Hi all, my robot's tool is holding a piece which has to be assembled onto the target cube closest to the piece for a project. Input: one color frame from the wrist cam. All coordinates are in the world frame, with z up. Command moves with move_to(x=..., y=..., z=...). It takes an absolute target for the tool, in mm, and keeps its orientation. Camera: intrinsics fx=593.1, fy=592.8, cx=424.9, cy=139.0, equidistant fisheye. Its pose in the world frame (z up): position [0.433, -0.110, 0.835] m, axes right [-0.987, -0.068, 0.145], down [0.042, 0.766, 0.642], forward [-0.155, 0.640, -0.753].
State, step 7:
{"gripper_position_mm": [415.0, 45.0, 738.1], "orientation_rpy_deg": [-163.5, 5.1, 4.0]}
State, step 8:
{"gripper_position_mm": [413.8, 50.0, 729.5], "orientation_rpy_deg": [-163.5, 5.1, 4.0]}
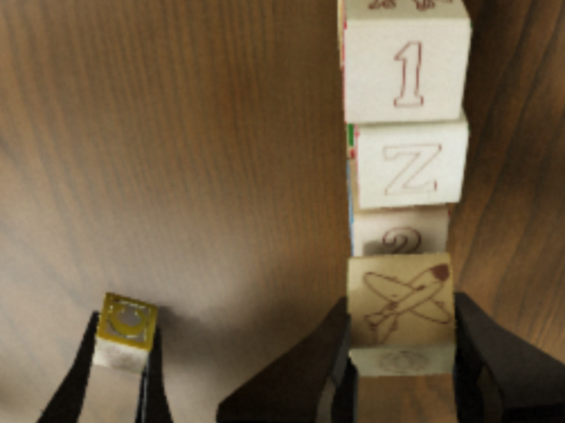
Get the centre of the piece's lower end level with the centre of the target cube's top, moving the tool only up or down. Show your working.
Now at [413.8, 50.0, 729.5]
Move by [0.0, 0.0, -5.2]
x: 413.8 + 0.0 = 413.8
y: 50.0 + 0.0 = 50.0
z: 729.5 - 5.2 = 724.3
=> move_to(x=413.8, y=50.0, z=724.3)

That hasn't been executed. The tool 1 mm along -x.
move_to(x=412.8, y=50.0, z=729.5)
